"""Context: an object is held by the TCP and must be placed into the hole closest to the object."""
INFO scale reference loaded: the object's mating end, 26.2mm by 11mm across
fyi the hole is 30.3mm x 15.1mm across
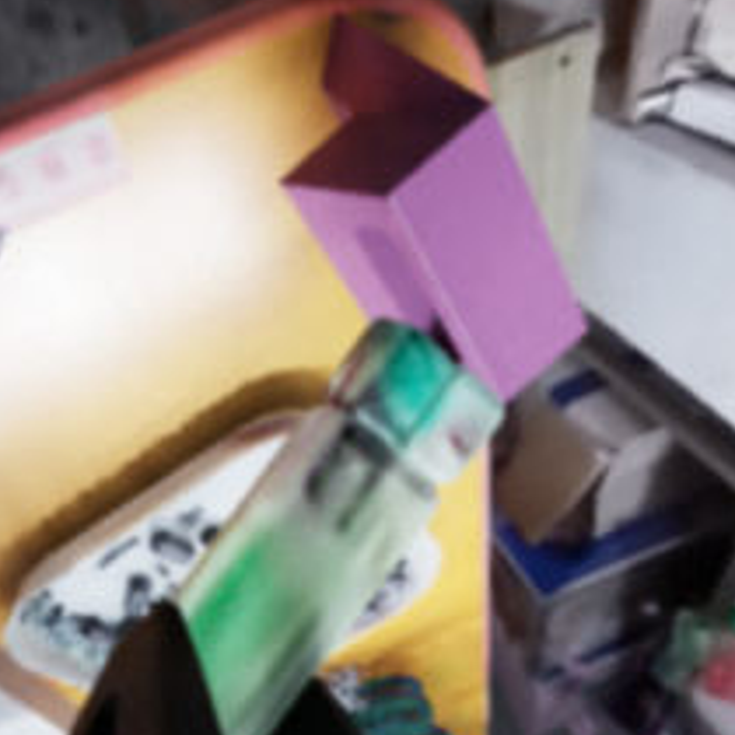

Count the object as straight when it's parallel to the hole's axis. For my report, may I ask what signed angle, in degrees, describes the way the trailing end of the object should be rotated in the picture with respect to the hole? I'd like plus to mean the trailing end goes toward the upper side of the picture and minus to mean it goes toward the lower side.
+13°
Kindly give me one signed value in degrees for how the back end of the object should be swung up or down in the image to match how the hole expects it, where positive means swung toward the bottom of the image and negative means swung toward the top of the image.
-13°
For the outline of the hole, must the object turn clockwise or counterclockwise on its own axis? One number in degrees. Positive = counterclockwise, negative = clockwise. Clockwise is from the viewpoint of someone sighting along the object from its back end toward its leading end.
-2
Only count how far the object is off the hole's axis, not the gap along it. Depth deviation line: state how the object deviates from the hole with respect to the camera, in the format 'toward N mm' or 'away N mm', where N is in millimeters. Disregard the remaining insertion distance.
toward 12 mm
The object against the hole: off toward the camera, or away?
toward the camera
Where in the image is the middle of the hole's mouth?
(408, 297)
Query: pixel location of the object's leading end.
(450, 358)
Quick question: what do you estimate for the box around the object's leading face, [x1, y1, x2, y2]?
[389, 309, 507, 403]
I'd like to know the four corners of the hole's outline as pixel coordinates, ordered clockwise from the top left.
(346, 223), (391, 233), (469, 370), (422, 348)
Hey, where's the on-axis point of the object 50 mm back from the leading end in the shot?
(264, 610)
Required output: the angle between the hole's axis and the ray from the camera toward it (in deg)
72 degrees
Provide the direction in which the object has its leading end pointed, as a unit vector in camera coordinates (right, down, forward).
[0.58, -0.81, -0.06]
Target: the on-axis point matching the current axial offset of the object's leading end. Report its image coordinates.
(385, 318)
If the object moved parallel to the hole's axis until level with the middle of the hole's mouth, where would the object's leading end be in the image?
(476, 335)
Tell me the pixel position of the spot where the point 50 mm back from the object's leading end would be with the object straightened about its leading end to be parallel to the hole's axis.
(211, 567)
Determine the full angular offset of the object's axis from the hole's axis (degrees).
13 degrees
